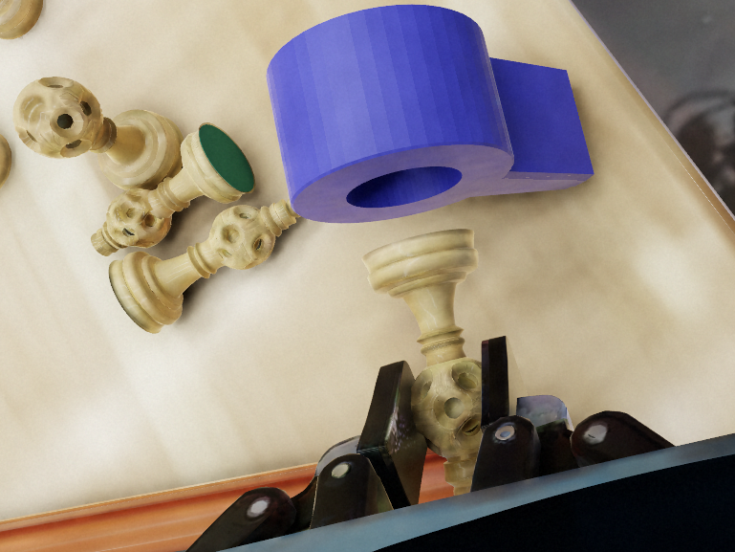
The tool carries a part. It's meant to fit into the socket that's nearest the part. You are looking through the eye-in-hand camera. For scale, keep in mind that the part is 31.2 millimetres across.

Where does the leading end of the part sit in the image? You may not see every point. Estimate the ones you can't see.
(418, 246)

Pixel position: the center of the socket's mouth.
(404, 188)

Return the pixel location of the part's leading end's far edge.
(420, 255)

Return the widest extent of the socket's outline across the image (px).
118

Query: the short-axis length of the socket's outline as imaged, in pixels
34

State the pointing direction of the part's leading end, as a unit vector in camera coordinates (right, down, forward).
[-0.24, -0.96, 0.13]

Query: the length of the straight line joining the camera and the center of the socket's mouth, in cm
20.7 cm

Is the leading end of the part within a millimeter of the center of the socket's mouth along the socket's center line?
No

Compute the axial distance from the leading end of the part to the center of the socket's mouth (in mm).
16.2

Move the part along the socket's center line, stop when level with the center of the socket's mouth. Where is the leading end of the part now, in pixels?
(405, 189)

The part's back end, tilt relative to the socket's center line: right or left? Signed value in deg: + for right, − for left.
1

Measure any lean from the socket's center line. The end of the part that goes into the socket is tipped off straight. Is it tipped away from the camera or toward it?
toward

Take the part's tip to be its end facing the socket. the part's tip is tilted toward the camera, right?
yes

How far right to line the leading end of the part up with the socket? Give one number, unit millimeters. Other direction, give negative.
-0.2
